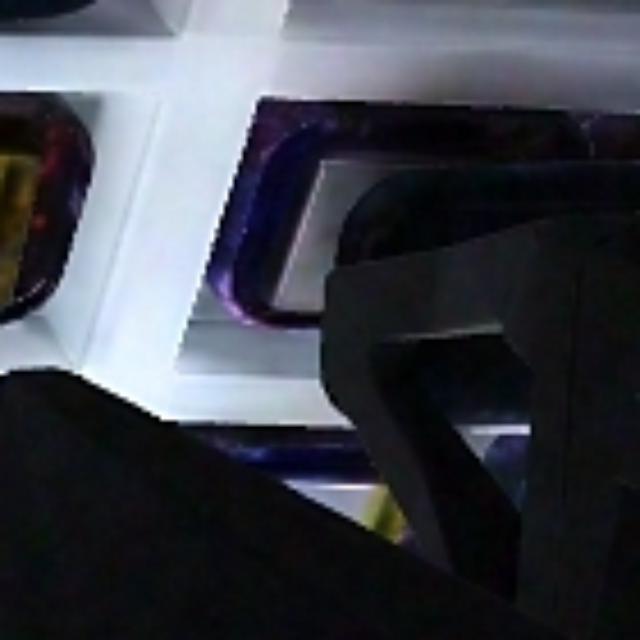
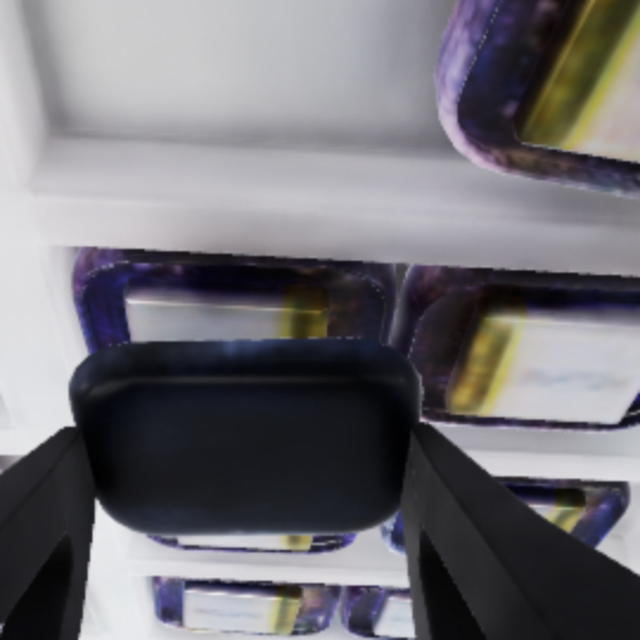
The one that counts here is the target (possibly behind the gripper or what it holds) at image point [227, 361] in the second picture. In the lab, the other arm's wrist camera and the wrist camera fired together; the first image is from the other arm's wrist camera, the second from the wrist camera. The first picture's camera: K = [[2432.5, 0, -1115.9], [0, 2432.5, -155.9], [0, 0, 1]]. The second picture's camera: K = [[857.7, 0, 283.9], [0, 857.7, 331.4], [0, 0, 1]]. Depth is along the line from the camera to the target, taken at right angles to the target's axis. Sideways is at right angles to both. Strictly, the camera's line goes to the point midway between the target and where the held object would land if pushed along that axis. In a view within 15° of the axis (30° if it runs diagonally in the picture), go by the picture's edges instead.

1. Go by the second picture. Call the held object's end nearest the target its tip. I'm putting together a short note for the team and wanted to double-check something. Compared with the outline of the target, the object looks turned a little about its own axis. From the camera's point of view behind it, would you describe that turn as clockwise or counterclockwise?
Counterclockwise

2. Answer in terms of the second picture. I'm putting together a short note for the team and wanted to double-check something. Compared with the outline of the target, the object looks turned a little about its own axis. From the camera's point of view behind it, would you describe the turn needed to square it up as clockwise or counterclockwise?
Clockwise

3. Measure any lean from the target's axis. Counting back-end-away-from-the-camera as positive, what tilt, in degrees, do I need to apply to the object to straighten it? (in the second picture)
11 degrees

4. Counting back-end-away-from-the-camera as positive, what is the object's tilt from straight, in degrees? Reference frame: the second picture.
-11 degrees

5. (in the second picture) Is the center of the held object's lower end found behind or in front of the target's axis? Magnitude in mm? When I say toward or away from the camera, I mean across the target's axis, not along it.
3.1 mm in front

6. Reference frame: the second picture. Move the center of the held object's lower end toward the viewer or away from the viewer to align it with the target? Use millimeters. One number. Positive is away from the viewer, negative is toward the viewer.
3.1

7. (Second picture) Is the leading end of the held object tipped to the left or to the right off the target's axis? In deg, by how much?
1° left

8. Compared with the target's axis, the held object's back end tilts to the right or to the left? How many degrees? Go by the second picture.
1° right

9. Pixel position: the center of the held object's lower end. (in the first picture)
x=501, y=295

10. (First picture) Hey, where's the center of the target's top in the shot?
x=402, y=242

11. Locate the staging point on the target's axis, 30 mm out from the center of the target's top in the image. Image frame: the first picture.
x=525, y=381

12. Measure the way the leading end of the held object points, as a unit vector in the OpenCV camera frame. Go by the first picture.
[0.00, -0.28, 0.96]

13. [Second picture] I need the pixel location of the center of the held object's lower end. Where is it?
x=249, y=442

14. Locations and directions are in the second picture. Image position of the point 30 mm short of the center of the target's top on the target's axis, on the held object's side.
x=211, y=547

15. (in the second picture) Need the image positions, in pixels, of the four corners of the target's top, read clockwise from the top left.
x=120, y=300, x=330, y=309, x=318, y=412, x=140, y=405

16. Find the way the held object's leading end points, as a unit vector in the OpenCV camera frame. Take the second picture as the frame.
[0.00, -0.66, 0.75]

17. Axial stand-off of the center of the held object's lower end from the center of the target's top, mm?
15.7 mm

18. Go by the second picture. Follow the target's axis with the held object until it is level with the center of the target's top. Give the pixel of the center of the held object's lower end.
x=254, y=350

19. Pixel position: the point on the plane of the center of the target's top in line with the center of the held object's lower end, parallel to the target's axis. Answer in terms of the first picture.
x=438, y=225

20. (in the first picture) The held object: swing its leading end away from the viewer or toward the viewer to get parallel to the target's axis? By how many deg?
6° toward

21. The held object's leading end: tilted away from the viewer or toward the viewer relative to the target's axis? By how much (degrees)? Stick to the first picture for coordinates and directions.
6° away

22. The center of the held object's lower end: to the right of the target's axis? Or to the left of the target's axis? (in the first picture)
right

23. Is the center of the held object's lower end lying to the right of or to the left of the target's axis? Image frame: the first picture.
right
